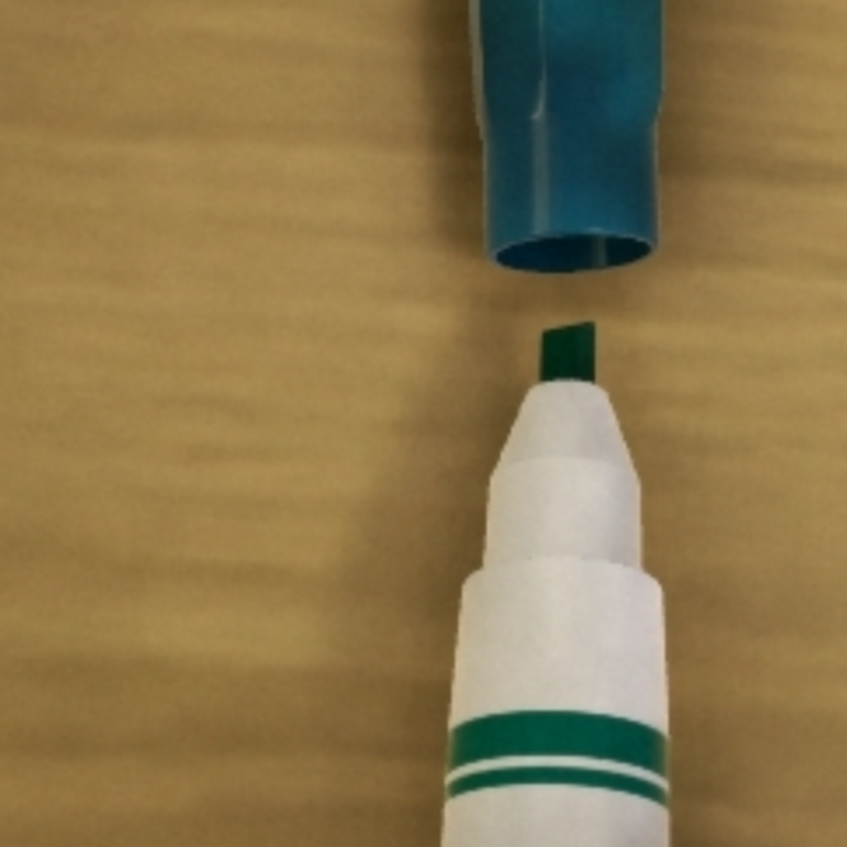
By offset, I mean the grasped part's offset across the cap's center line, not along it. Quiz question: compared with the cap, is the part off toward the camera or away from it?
Toward it

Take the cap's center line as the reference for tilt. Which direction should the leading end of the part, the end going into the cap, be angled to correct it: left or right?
left

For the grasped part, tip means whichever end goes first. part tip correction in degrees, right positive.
-3

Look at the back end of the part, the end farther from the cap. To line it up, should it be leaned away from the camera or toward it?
Away

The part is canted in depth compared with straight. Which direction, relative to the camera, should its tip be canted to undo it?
Toward the camera
